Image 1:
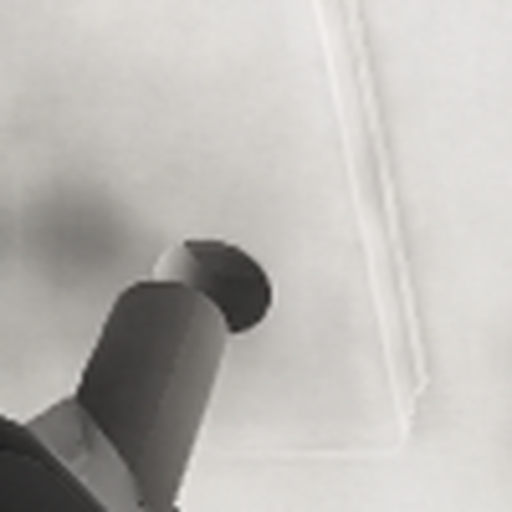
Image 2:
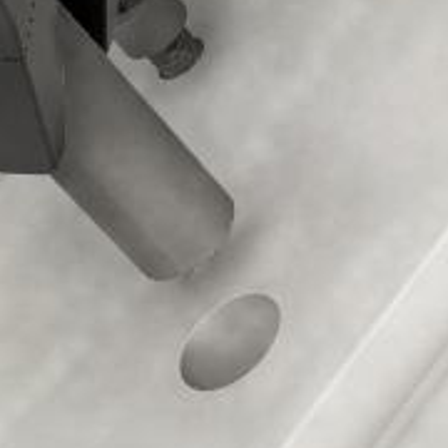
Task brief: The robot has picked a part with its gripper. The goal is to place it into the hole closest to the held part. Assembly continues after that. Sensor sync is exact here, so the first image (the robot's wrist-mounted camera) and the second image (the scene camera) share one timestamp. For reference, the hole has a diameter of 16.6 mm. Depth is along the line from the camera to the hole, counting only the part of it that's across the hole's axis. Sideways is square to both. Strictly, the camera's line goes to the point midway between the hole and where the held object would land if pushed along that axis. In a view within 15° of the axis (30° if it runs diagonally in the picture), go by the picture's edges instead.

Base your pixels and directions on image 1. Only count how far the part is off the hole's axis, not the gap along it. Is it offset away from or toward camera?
Toward
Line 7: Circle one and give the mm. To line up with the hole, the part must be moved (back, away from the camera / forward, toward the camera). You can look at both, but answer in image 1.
Back, away from the camera, 5.0 mm
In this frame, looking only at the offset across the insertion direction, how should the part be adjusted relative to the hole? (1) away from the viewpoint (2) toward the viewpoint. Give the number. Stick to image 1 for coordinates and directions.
1
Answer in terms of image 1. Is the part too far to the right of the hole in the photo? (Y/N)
N
